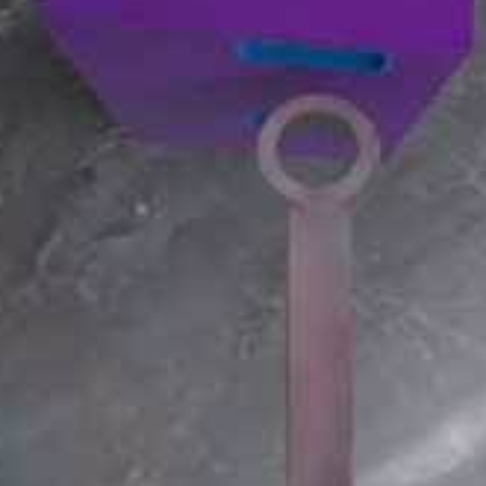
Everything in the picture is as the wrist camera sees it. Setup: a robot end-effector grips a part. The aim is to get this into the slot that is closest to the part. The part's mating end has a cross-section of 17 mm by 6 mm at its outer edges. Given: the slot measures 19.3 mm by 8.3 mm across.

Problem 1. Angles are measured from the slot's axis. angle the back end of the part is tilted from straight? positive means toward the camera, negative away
+11°
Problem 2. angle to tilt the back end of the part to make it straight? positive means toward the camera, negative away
-11°
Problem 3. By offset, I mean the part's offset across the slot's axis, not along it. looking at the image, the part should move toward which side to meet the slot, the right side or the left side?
the left side
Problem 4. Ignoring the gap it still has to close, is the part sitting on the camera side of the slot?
No
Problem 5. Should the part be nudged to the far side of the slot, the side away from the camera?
No
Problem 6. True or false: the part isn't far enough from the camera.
False
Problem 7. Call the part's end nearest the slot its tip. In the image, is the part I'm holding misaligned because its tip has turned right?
No
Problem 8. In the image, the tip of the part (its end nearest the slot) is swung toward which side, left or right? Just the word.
left
